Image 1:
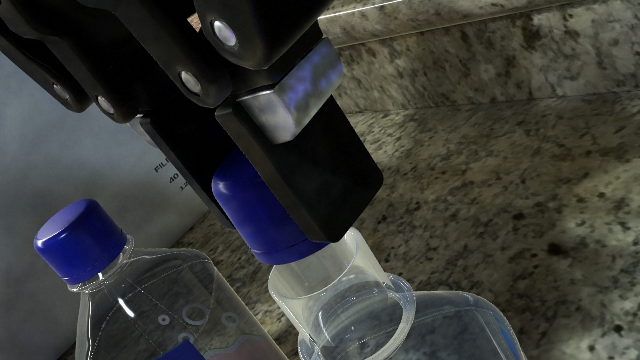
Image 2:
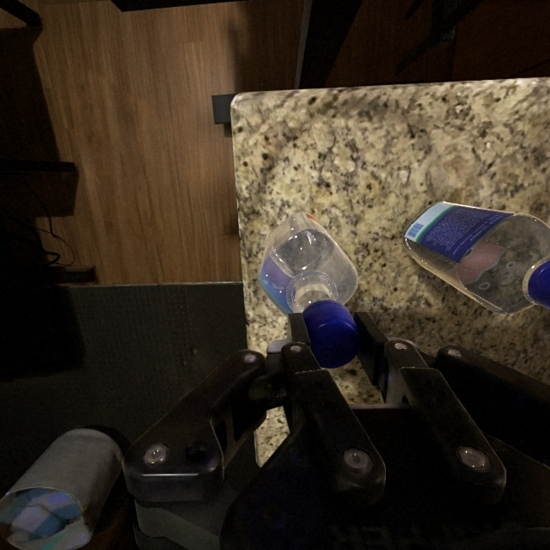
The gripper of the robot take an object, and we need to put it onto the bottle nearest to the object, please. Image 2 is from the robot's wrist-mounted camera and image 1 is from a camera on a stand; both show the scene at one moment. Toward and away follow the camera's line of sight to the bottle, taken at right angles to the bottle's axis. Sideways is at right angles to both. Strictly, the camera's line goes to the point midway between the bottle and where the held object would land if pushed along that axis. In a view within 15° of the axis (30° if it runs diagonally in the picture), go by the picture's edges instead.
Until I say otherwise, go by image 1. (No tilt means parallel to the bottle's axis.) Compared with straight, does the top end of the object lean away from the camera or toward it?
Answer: away
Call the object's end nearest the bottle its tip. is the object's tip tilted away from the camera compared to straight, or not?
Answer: no
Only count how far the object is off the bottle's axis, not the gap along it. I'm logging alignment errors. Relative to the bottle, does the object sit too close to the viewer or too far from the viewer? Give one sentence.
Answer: It sits too far from the viewer.
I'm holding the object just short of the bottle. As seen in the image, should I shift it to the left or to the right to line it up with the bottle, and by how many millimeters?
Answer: To the left, 4 mm
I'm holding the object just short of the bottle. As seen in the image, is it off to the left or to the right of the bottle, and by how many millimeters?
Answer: To the right, 4 mm
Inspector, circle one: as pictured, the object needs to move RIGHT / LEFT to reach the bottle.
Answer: Left
